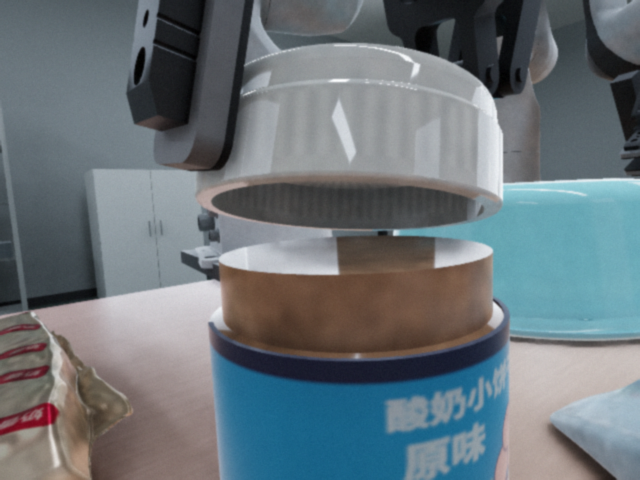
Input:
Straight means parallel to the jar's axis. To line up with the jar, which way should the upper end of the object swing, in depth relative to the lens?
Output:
Toward the lens
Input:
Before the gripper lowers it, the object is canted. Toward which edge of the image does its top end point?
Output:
Right
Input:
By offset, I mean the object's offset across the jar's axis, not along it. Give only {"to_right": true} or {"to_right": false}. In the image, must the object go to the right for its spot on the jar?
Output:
{"to_right": true}
